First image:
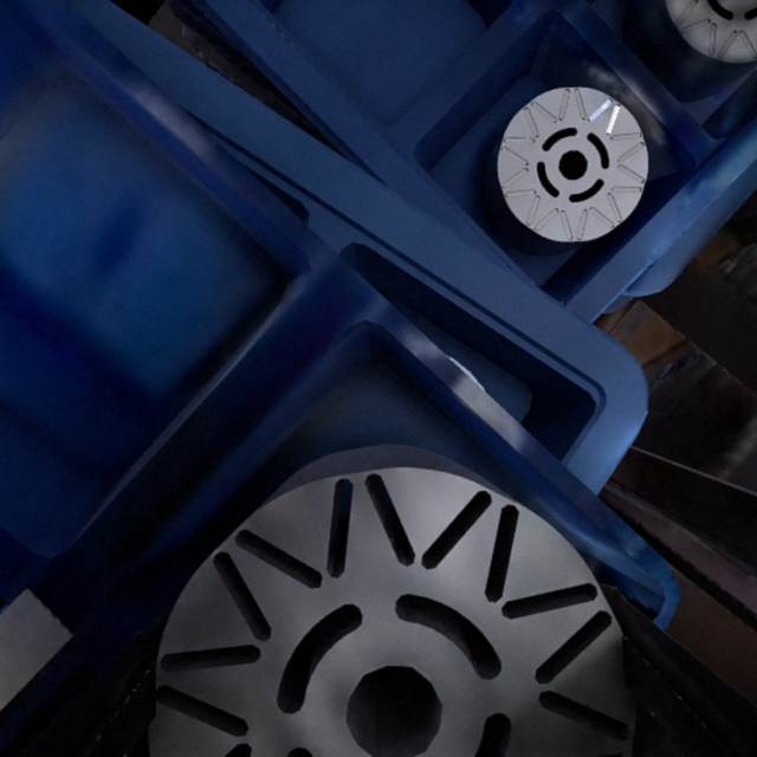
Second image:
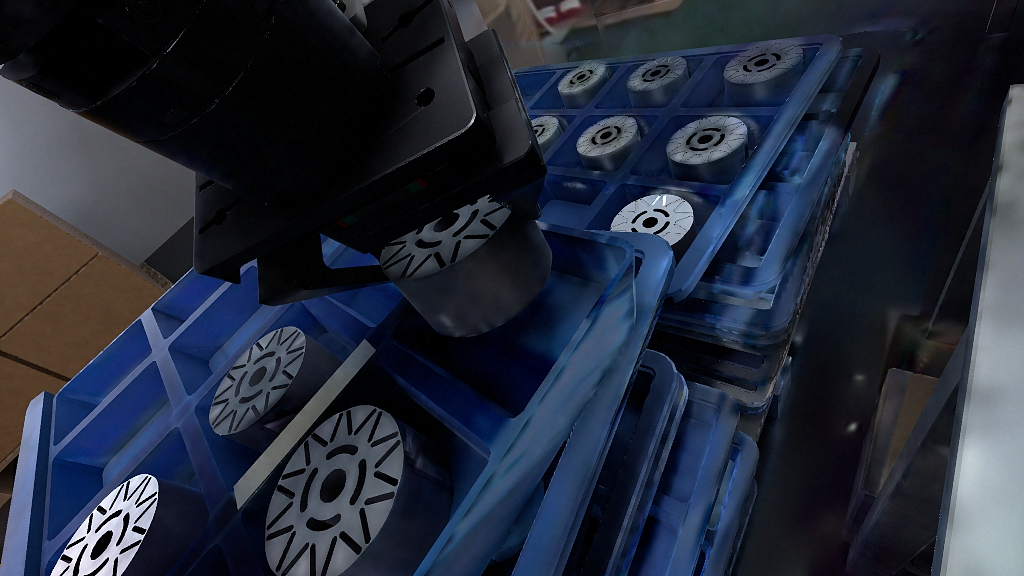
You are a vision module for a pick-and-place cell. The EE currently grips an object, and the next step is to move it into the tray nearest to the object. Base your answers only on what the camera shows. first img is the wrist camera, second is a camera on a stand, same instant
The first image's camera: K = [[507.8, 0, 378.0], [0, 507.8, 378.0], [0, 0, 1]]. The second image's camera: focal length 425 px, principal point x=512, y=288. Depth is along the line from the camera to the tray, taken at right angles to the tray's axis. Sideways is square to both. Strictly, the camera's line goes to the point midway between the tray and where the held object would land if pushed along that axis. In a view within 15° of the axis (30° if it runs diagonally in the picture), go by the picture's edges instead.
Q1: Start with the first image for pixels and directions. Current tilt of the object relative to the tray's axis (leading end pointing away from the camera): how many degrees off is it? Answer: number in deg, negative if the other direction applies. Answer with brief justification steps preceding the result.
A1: Leading end at x=385, y=605
30 mm back along its center line: x=391, y=675
If it were straight, that would be at x=392, y=693
The difference has a component of 17.3 px toward the camera
At about 5.52 px/mm, that's 17.3 / 5.52 = 3.1 mm
Its tail end leans asin(3.1 / 30) = 6° that way, so its leading end points away from the camera
=> 6
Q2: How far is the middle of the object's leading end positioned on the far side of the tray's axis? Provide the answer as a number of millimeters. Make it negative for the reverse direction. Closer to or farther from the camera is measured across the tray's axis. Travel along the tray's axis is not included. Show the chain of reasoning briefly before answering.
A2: The first image: leading end at x=385, y=605, tray at x=388, y=601
The second image: leading end at x=487, y=280, tray at x=497, y=297
Let g be the gap along the axis, d the offset away from the first image's camera, and s the offset to the right in the first image
s ≈ -0.7 mm
In the first image it looks 0.8 mm out along the axis: 0.46 g + 0.89 d = 0.8
In the second image it looks 10.4 mm out along the axis: 0.74 g - 0.62 d - 0.25 s = 10.4
Solving: g = 10.2 mm, d = -4.4 mm
=> -4.4
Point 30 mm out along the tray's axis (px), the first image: x=394, y=678
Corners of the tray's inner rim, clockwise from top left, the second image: x=487, y=217, x=632, y=248, x=514, y=424, x=385, y=338
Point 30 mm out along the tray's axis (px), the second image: x=469, y=261
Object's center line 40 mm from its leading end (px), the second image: x=447, y=223
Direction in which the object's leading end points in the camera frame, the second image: [0.44, 0.67, 0.60]
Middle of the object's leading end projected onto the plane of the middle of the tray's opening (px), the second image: x=495, y=292
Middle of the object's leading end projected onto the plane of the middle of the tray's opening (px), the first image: x=384, y=584
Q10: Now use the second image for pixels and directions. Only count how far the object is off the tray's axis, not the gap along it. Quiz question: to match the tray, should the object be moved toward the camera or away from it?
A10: Toward it
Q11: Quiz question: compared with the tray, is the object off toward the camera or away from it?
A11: Away from it
